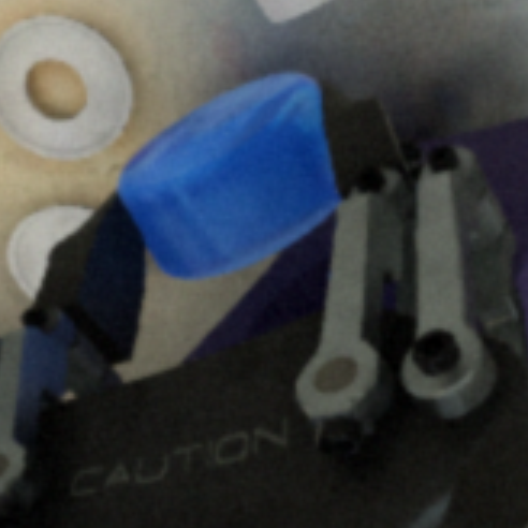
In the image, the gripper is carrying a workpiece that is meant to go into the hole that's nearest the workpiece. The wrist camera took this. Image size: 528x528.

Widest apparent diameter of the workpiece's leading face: 232 px
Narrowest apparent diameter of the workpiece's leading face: 86 px
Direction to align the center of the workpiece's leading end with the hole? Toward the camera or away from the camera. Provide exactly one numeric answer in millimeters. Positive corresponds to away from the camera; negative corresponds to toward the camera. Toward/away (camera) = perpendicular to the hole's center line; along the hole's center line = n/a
-20.8
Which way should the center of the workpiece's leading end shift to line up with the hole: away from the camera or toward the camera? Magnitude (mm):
Toward, 20.8 mm
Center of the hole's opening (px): [349, 310]
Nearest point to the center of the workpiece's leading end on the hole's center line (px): [294, 225]
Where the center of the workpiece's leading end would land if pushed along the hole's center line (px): [310, 286]
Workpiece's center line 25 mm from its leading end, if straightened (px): [209, 129]
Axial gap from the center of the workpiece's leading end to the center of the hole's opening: 28.4 mm
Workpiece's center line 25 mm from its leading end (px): [210, 128]
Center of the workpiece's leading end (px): [258, 207]
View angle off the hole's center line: 57 degrees
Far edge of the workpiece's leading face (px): [239, 175]
